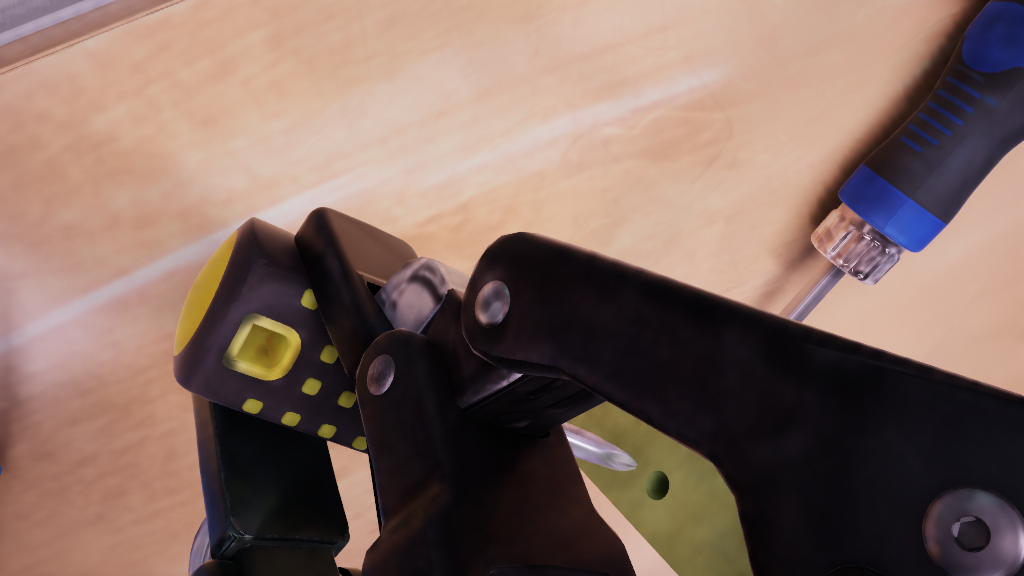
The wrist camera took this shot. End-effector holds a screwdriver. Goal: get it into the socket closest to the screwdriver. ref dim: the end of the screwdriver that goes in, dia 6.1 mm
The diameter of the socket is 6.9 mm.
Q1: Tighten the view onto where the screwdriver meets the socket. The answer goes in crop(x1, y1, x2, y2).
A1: crop(570, 390, 720, 540)
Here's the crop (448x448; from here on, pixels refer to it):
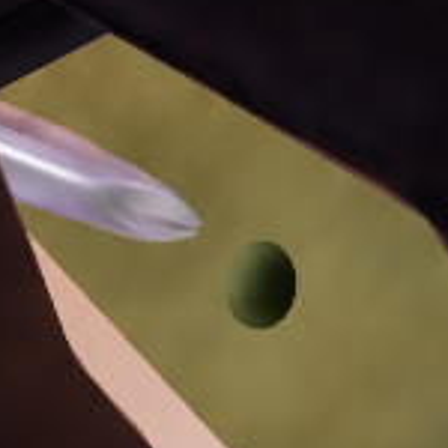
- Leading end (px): [194, 226]
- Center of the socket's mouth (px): [260, 285]
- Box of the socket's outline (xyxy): [225, 241, 296, 329]
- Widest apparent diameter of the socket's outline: 89 px
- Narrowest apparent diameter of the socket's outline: 71 px
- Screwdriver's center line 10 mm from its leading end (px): [97, 187]
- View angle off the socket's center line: 38°
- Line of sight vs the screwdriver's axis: 49°
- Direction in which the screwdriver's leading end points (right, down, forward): [0.79, 0.40, 0.45]
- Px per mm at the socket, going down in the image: 13.0
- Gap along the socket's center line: 10 mm
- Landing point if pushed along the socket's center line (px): [270, 247]
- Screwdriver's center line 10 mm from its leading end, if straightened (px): [108, 203]

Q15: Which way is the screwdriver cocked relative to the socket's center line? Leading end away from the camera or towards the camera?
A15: Towards

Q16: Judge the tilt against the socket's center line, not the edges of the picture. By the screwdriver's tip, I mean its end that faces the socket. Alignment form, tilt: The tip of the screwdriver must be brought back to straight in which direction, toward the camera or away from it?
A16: The tip must be brought back 9° away from the camera.
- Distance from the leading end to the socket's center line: 3 mm
